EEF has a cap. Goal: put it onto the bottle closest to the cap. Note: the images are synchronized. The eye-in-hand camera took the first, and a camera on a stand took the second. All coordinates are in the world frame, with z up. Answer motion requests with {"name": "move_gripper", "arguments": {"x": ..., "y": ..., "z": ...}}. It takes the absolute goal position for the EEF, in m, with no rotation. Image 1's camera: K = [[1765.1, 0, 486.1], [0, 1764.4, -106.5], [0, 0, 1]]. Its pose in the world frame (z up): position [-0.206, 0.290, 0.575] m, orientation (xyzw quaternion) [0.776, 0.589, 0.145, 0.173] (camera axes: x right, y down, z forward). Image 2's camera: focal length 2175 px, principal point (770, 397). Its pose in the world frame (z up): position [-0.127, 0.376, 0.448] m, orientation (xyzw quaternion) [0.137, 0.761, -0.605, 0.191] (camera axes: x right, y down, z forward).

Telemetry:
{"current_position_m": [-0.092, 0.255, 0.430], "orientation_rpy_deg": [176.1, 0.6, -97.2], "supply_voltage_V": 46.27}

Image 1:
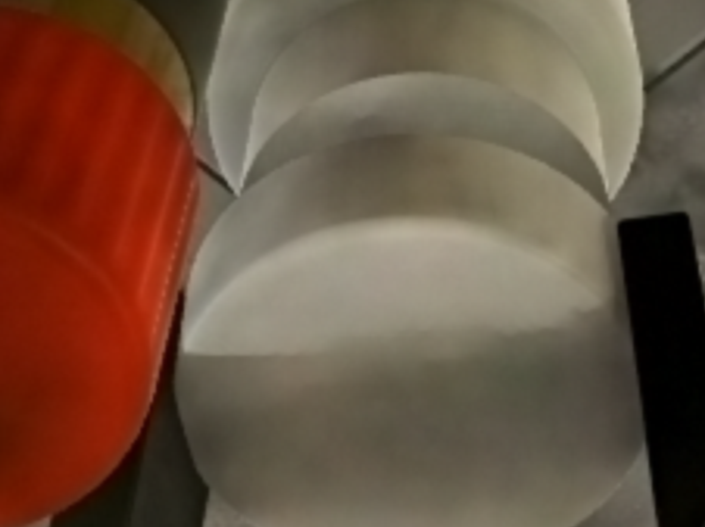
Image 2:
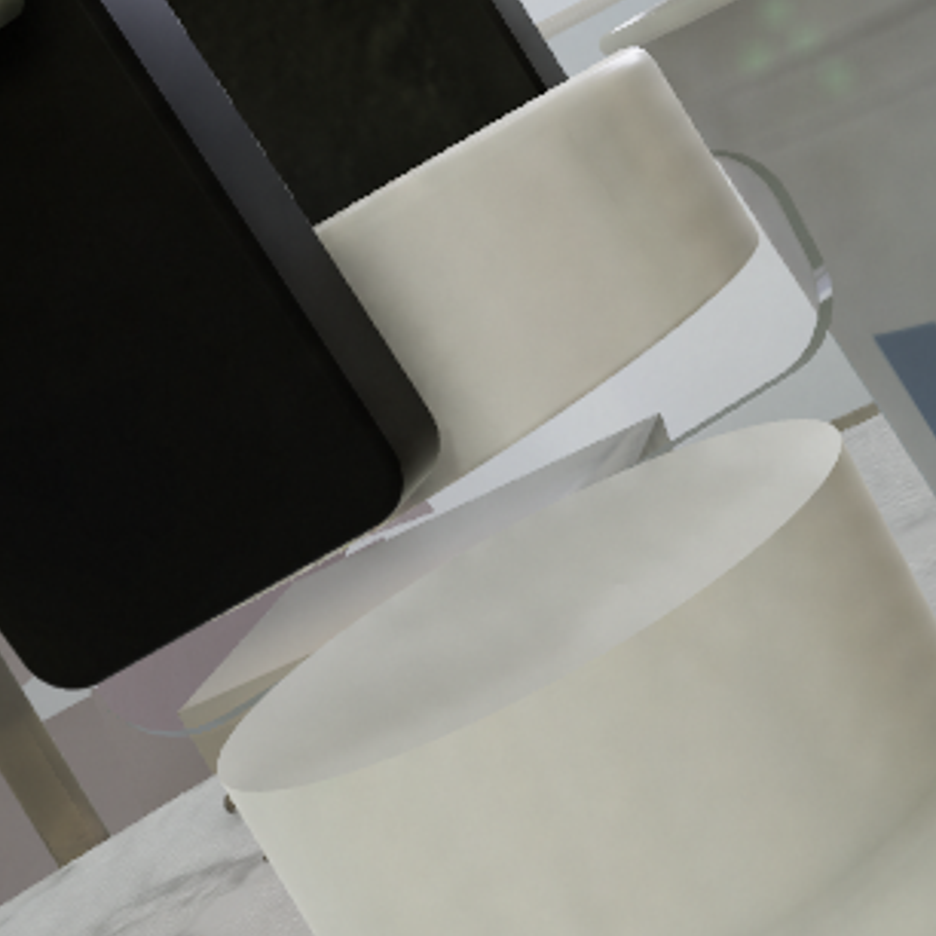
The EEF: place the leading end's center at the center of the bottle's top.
{"name": "move_gripper", "arguments": {"x": -0.094, "y": 0.256, "z": 0.420}}
